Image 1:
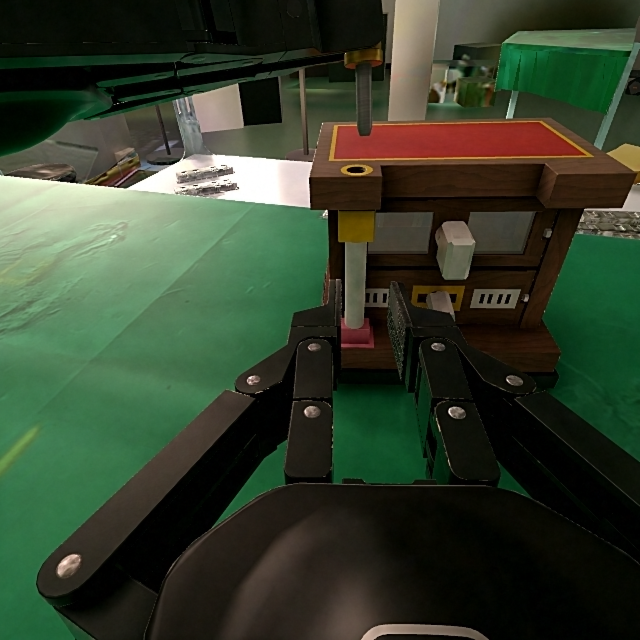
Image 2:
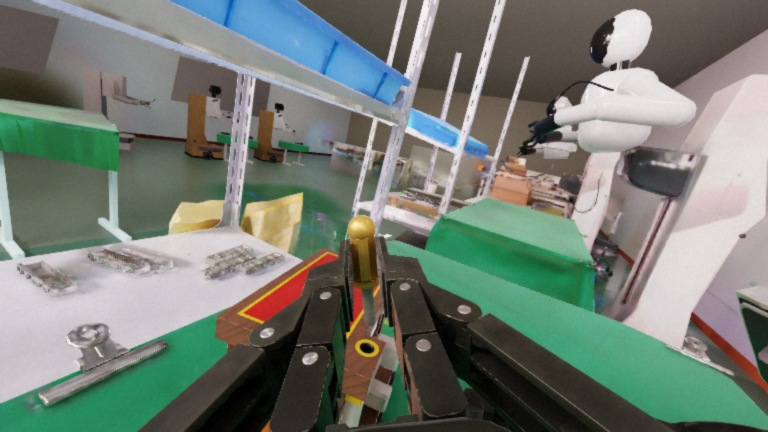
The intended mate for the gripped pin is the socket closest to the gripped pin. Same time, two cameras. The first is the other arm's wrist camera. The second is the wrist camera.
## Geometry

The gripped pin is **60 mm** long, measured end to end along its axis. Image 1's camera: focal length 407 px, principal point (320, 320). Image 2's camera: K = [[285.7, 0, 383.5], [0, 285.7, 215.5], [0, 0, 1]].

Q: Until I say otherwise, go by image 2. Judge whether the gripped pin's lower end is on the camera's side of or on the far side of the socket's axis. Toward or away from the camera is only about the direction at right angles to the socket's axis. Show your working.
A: Image 2: bottom at (370, 323), socket at (367, 347)
Image 1: bottom at (364, 136), socket at (356, 169)
Let g be the gap along the axis, d the offset away from image 2's camera, and s the offset to the right in image 2
s ≈ -1.2 mm
In image 2 it looks 11.7 mm out along the axis: 0.78 g + 0.63 d = 11.7
In image 1 it looks 2.9 mm across the axis (right is positive): 0.98 d + 0.18 s = 2.9
Solving: g = 12.4 mm, d = 3.2 mm
Answer: Far side

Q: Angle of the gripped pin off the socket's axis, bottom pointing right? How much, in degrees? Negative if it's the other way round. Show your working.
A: Bottom at (370, 323)
50 mm back along its center line: (362, 234)
If it were straight, that would be at (390, 237)
The difference has a component of 28.4 px left
At about 2.01 px/mm, that's 28.4 / 2.01 = 14.1 mm
Its back end leans asin(14.1 / 50) = 16° that way, so its bottom points right
Answer: 16
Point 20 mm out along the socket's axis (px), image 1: (357, 116)
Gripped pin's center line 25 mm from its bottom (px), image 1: (363, 61)
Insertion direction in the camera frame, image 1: [0.03, 0.78, 0.62]
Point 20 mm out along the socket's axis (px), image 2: (374, 315)
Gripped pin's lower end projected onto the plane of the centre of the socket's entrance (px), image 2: (365, 343)
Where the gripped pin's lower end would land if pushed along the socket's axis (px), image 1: (363, 168)
